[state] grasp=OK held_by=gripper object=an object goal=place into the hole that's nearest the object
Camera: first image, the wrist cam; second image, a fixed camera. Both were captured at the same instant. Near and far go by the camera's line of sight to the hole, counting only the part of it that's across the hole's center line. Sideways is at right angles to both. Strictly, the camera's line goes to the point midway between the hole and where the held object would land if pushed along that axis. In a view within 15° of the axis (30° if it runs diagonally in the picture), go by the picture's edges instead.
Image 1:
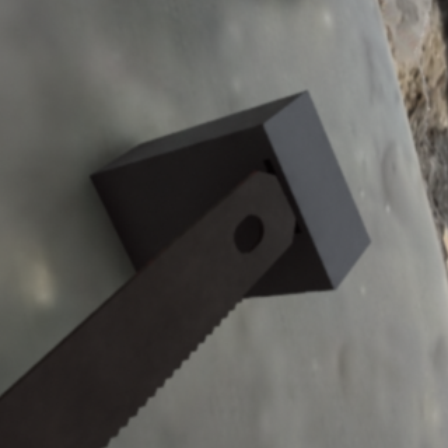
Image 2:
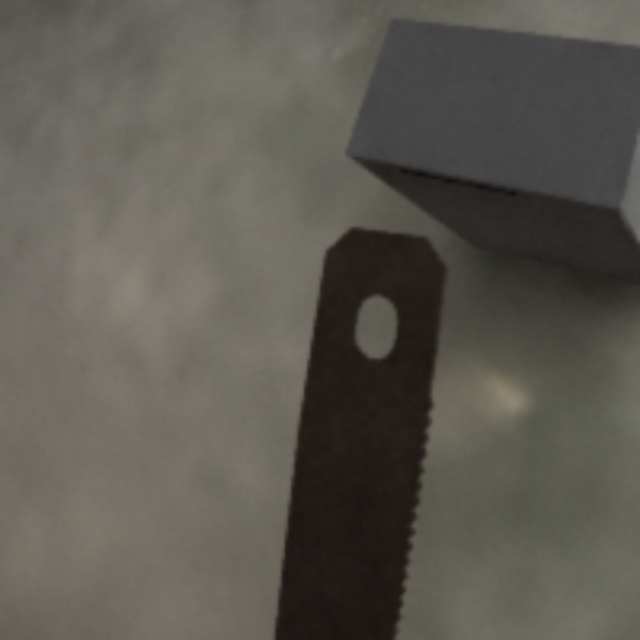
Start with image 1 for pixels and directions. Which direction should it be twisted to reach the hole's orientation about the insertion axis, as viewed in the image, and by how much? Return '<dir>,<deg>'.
counterclockwise,4
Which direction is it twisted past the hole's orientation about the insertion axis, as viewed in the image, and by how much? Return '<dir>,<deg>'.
clockwise,4
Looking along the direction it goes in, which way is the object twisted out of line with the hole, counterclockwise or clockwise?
It's twisted 4° clockwise out of line.
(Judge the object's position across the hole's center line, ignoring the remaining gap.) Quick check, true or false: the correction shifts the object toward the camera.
False
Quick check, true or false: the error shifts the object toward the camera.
True
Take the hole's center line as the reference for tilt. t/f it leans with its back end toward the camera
false
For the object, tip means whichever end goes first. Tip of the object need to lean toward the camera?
No
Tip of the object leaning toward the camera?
Yes
